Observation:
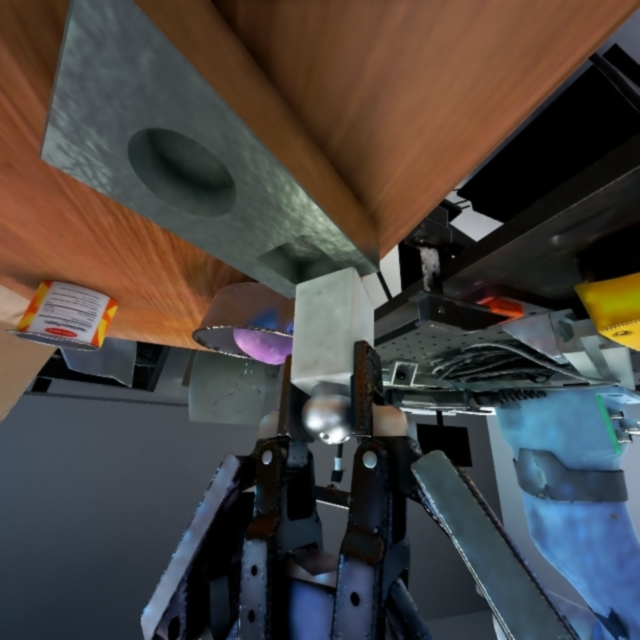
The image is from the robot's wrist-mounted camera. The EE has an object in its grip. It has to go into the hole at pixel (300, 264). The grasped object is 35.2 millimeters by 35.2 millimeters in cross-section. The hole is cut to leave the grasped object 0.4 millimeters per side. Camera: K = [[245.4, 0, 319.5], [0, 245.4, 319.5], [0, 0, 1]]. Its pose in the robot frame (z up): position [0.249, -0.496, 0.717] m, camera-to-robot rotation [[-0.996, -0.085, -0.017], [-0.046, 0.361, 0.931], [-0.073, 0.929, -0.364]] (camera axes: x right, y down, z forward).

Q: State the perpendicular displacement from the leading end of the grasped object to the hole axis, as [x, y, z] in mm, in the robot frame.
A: [22.1, -11.5, 0.0]

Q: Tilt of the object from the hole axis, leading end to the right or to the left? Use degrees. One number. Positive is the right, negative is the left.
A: 0

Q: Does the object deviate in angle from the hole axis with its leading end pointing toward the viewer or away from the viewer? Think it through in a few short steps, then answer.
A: If it were straight, the object would be seen about 63° from end-on
It's seen about 48° from end-on
Its tail end leans 63 - 48 = 15° toward the viewer, so its leading end points away from the viewer
Final answer: away

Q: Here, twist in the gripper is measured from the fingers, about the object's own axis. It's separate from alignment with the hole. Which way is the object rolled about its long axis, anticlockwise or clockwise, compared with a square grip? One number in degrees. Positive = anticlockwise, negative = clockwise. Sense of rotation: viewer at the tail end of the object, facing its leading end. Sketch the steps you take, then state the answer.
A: Across its leading end, its midline runs from (310, 302) to (365, 287)
Square in the fingers, that would run from (310, 303) to (365, 286)
So it's rolled about 2° clockwise
Final answer: -2

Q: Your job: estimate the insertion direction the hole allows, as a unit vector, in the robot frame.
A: [0.00, 0.00, -1.00]

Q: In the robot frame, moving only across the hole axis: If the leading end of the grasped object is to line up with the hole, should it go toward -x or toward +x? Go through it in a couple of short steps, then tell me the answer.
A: Move to the right ≈ -22.1 mm, along [-1.00, 0.00, 0.00]
Move away from the viewer ≈ -11.4 mm, along [0.00, 1.00, 0.00]
x: -22.1 × -1.0 + -11.4 × 0.0 = 22.1 mm
Final answer: +x

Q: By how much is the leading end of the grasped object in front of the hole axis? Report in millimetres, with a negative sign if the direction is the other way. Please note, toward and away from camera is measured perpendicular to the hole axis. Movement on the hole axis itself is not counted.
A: -11.4

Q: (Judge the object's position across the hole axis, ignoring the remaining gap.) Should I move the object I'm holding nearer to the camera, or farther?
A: I should move it nearer.

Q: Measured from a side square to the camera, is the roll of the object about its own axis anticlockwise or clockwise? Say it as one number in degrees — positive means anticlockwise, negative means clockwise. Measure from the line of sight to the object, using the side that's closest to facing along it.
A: 25

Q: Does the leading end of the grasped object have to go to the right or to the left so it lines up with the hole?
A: left

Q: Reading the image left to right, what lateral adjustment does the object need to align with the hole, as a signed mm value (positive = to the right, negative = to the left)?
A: -22.1 mm

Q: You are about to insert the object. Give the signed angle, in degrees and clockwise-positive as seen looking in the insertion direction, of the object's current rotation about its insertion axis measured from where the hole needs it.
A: +10°
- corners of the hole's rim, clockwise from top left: (253, 258), (303, 233), (345, 270), (298, 286)
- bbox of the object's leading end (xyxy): [295, 264, 374, 318]
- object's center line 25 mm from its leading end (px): (335, 330)
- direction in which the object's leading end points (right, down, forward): [0.07, -0.81, 0.59]
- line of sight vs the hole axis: 57°
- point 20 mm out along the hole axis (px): (296, 296)
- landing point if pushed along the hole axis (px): (337, 278)
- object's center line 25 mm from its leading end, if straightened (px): (334, 336)
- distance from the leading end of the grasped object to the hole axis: 24.9 mm
